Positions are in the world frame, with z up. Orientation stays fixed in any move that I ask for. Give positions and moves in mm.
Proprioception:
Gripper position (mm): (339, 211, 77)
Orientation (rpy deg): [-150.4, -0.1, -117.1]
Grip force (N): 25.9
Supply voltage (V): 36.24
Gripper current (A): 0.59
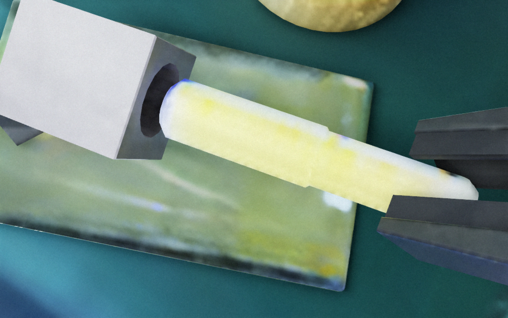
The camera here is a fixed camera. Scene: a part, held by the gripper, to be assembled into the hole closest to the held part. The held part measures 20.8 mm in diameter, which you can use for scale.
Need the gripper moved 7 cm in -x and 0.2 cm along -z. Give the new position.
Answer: (269, 211, 75)
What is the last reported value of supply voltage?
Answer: 36.24 V
